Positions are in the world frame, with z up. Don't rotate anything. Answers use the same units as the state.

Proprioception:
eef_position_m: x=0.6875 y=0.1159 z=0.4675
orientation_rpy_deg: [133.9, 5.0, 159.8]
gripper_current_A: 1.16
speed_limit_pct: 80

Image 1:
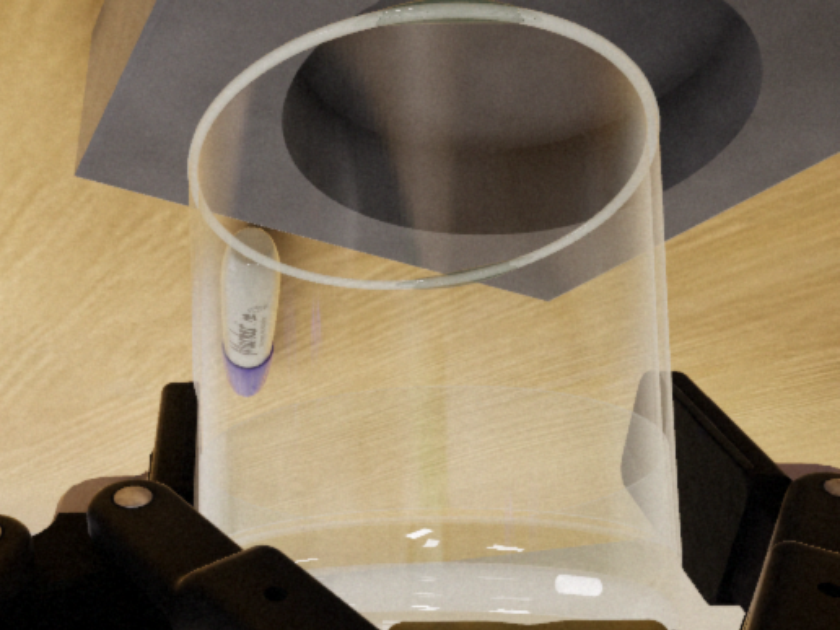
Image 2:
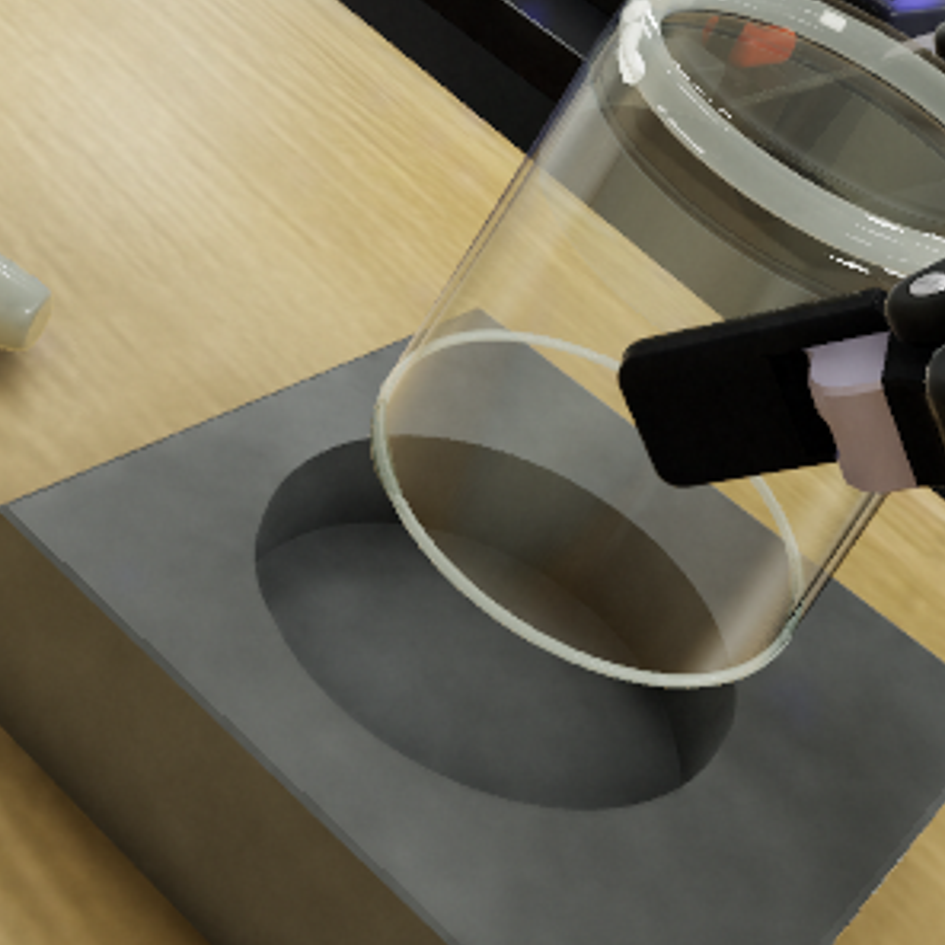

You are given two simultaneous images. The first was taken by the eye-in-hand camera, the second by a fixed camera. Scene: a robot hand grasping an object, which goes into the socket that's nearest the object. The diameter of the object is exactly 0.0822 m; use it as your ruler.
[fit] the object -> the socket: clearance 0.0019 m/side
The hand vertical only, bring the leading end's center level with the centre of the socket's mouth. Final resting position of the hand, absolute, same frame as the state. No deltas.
x=0.6875 y=0.1159 z=0.4534
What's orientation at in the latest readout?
[133.9, 5.0, 159.8]
